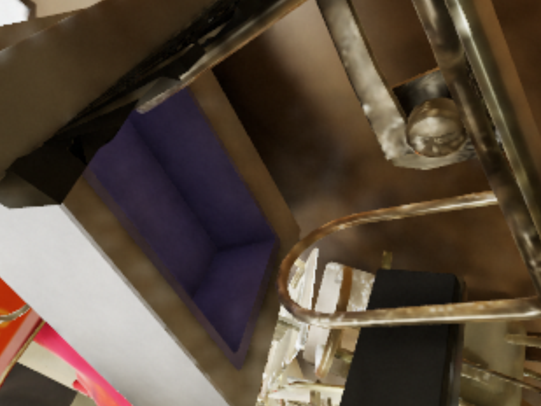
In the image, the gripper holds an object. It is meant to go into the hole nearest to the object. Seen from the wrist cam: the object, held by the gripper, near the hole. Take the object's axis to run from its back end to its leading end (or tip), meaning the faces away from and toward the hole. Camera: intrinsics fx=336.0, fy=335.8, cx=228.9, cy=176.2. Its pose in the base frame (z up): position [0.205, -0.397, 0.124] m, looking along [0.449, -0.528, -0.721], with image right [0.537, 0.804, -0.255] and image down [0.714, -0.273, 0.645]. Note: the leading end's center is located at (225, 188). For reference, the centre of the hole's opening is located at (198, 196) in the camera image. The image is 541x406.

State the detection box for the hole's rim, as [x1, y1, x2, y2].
[47, 54, 275, 356]

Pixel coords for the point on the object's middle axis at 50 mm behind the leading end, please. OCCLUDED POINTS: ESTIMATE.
(377, 141)

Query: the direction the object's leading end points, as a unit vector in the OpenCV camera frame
[-0.68, 0.24, 0.69]

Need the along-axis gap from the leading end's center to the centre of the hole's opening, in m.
0.0034 m

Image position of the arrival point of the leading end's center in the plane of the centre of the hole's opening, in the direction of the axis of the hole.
(217, 191)

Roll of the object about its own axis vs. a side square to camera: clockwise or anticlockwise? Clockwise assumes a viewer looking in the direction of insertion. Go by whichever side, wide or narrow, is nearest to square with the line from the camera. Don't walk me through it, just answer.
anticlockwise

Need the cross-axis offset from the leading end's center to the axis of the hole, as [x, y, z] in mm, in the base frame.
[-6.2, 0.0, 8.6]

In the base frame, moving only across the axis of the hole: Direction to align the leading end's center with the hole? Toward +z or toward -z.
+z

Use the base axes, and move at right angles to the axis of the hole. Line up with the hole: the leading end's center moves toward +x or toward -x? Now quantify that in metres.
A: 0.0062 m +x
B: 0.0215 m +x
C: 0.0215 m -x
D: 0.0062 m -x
D

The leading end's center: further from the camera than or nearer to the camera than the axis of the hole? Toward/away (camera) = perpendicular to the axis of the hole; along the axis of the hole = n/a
further

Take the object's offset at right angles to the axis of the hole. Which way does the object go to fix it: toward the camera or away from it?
Toward the camera, 10.6 mm.

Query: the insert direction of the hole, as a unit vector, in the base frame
[0.00, -1.00, 0.00]

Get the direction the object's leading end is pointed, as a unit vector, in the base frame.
[0.11, -0.98, -0.17]

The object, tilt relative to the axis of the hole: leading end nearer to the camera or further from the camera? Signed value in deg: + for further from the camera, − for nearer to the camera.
11.7

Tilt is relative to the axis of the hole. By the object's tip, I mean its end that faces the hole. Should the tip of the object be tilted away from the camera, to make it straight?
No
